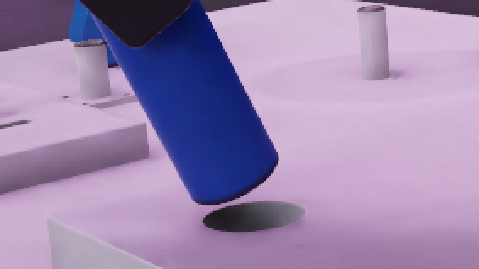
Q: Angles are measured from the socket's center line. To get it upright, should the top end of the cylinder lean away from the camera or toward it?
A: away
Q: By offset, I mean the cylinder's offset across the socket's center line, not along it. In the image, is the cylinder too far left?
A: Yes
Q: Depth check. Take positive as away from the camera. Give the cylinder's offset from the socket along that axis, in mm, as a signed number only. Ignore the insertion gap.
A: -2.9
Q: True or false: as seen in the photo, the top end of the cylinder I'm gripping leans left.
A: True
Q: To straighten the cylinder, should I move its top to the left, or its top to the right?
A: Top to the right
